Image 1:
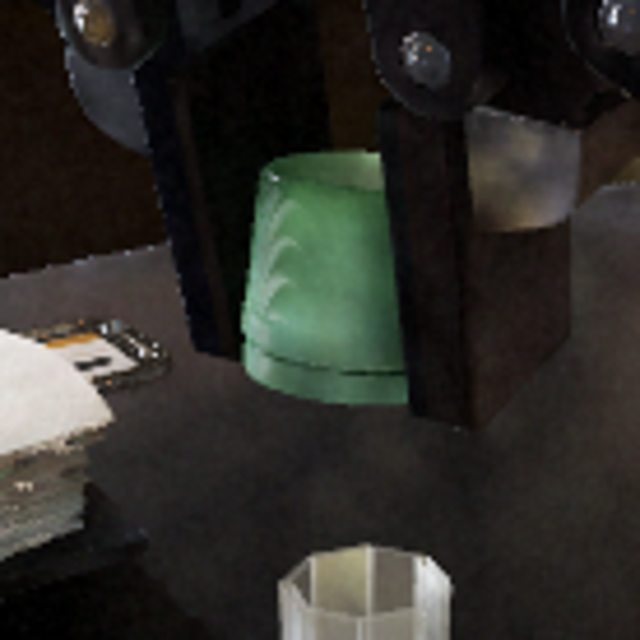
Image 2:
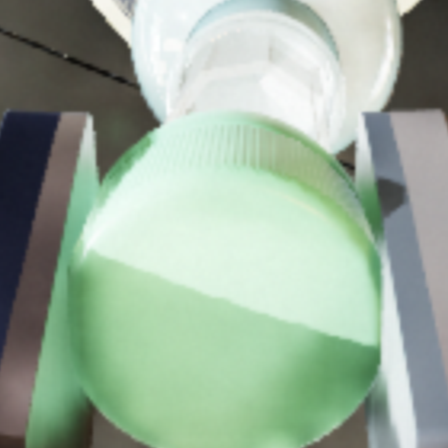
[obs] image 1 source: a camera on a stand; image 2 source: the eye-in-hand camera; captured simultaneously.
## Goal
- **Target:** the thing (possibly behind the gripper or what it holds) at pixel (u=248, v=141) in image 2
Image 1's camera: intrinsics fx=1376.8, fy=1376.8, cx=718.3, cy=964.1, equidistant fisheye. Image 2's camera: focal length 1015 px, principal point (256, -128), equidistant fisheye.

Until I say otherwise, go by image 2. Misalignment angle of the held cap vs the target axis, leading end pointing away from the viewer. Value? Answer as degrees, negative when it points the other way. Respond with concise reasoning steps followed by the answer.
If it were straight, the held cap would be seen about 22° from end-on
It's seen about 18° from end-on
Its tail end leans 22 - 18 = 4° toward the viewer, so its leading end points away from the viewer
Final answer: 4
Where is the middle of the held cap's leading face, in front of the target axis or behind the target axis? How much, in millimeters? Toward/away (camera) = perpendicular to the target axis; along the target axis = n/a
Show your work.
Image 2: leading end at (228, 235), target at (248, 141)
Image 1: leading end at (356, 368), target at (365, 582)
Let g be the gap along the axis, d the offset away from image 2's camera, and s the offset to the right in image 2
s ≈ -0.3 mm
In image 2 it looks 9.2 mm out along the axis: 0.28 g + 0.96 d = 9.2
In image 1 it looks 24.0 mm out along the axis: 0.89 g - 0.33 d - 0.33 s = 24.0
Solving: g = 27.4 mm, d = 1.6 mm
Final answer: 1.6 mm behind
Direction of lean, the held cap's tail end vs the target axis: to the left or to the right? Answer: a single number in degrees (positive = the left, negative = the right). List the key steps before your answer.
Leading end at (228, 235)
20 mm back along its center line: (226, 317)
If it were straight, that would be at (210, 328)
The difference has a component of 13.8 px to the right
At about 13.26 px/mm, that's 13.8 / 13.26 = 1.0 mm
Its tail end leans asin(1.0 / 20) = 3° that way, so its leading end points to the left
Final answer: -3
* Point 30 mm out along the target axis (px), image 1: (369, 344)
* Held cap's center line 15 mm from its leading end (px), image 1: (371, 238)
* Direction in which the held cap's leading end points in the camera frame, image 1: [-0.21, 0.73, 0.65]
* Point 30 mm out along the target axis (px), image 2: (232, 230)
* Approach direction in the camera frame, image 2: [0.04, -0.01, 1.00]
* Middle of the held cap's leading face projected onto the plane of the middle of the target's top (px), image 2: (243, 153)
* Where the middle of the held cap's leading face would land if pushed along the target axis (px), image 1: (354, 585)
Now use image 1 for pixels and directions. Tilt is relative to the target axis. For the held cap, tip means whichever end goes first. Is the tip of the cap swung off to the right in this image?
No.
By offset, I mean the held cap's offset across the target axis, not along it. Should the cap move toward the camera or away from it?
away
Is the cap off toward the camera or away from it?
toward
